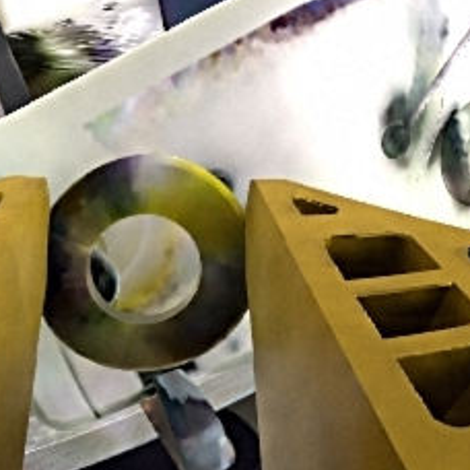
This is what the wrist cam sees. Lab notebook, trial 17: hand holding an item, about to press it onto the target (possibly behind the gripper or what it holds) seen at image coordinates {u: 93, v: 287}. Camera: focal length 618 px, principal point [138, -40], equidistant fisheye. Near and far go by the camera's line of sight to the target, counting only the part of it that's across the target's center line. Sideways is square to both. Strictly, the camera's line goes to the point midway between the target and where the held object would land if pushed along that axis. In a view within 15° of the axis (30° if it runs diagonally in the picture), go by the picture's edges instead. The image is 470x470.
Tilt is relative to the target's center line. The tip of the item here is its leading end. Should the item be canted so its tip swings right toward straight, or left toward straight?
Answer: Left

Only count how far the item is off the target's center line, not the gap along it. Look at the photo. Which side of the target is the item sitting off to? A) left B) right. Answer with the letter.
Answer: B

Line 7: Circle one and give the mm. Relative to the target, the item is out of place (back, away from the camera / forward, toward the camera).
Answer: Forward, toward the camera, 4.9 mm

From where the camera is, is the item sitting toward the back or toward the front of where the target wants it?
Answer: front

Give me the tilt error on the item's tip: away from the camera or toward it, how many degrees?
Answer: Away from the camera, 12°

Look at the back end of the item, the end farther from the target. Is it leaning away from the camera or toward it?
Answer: Toward it

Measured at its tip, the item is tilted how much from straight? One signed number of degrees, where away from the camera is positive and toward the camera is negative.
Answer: +12°
